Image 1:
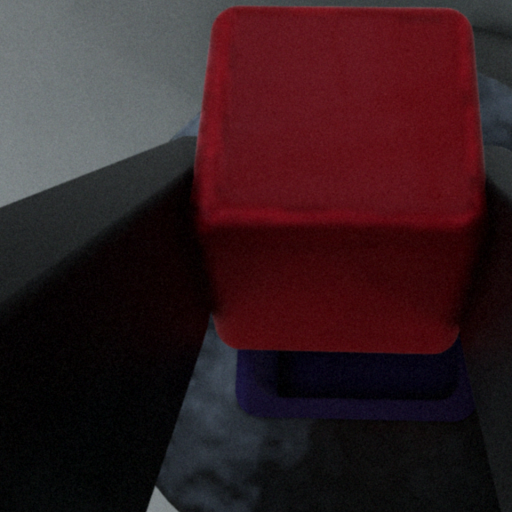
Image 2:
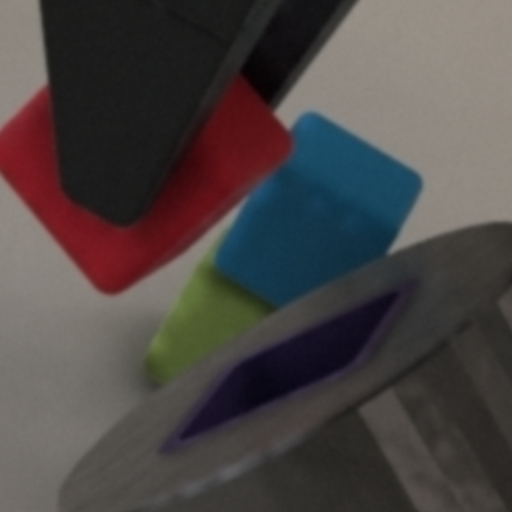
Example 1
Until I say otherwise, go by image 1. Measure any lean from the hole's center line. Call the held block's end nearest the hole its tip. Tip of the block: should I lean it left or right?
Right.

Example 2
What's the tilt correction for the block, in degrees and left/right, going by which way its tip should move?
7.7° right

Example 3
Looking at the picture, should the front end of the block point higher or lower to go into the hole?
higher
